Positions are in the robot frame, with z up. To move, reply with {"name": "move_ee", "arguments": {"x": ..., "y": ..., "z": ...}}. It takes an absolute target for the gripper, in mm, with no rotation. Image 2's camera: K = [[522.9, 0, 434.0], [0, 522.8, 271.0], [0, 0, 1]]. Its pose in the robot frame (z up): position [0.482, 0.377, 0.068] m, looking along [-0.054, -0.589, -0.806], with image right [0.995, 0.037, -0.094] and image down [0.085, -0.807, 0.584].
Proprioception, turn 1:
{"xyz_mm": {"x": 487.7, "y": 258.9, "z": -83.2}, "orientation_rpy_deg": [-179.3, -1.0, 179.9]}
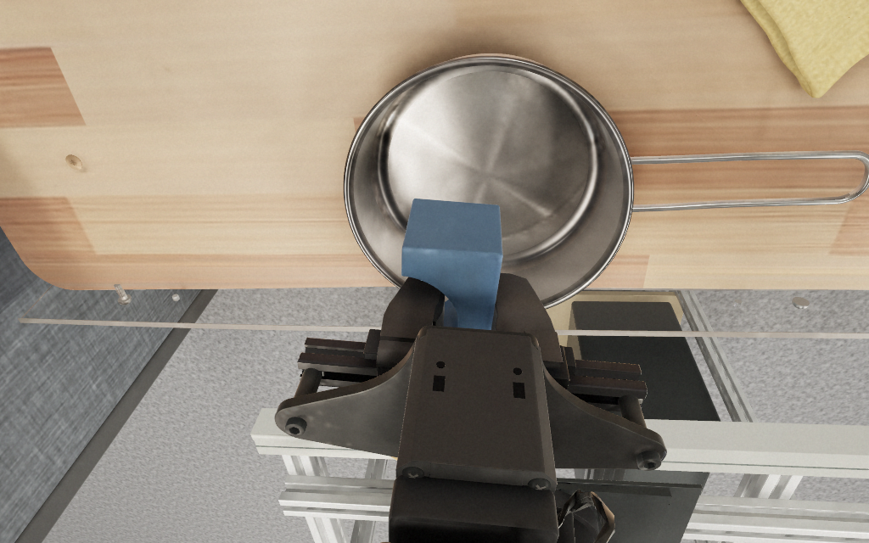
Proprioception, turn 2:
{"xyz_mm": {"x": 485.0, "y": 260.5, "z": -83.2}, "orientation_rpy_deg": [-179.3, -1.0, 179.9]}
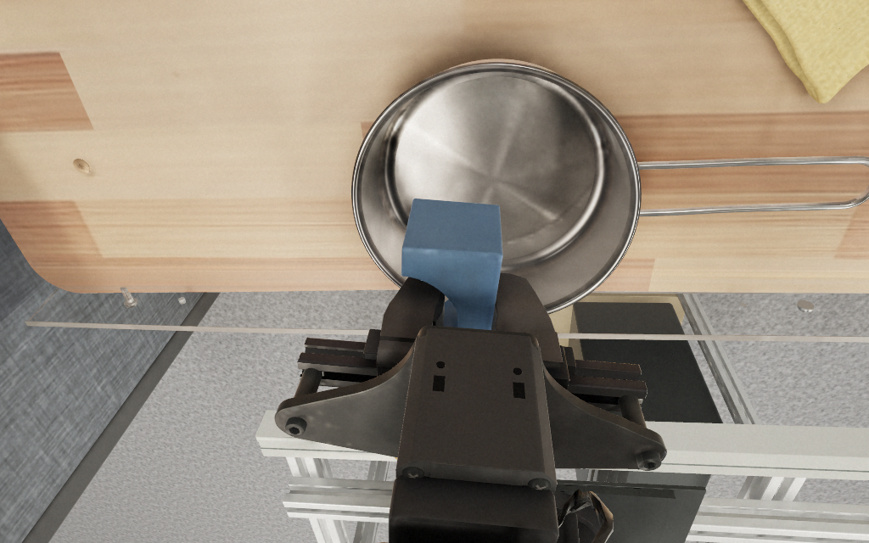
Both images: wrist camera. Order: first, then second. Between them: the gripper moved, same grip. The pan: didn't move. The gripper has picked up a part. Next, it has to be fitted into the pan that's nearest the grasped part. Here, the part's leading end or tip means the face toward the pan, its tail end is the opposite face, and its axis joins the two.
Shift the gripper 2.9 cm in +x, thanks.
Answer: {"name": "move_ee", "arguments": {"x": 514.0, "y": 260.5, "z": -83.2}}
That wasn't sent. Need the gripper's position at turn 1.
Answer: {"x": 487.7, "y": 258.9, "z": -83.2}
